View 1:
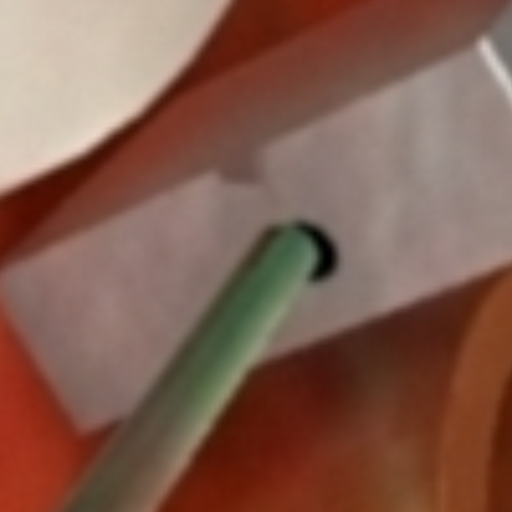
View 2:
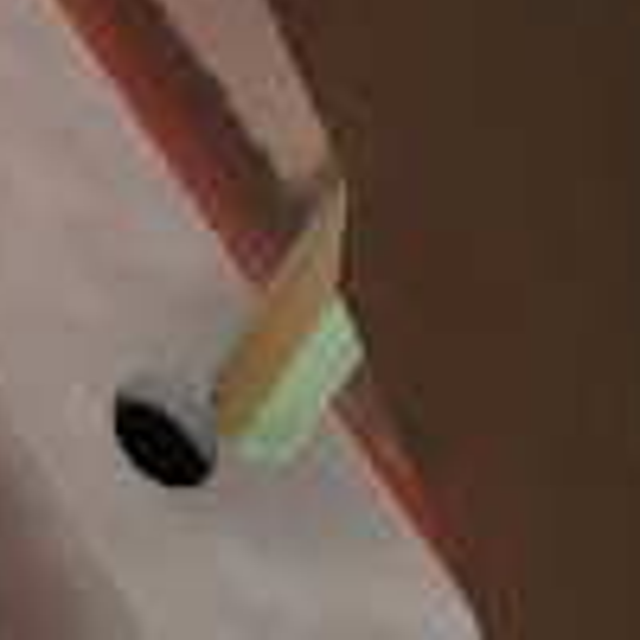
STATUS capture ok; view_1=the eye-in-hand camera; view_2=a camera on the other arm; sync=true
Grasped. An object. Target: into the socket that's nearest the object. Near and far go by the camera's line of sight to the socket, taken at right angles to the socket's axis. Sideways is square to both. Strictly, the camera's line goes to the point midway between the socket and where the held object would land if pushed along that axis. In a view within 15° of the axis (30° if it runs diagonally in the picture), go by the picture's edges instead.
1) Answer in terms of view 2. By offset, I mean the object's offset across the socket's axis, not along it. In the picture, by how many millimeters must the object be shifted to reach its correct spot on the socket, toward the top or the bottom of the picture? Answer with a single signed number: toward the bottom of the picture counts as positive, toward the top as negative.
-1.3 mm
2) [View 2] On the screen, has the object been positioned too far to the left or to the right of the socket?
It has been positioned too far to the right.
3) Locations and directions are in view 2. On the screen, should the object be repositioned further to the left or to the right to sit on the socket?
It should be repositioned further to the left.
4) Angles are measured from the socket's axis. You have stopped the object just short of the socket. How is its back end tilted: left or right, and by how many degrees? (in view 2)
Left, 3.0°
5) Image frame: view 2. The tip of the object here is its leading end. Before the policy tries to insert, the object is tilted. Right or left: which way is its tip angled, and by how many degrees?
Right, 3.0 degrees
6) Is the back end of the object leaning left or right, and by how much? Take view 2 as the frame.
Left, 3.0°
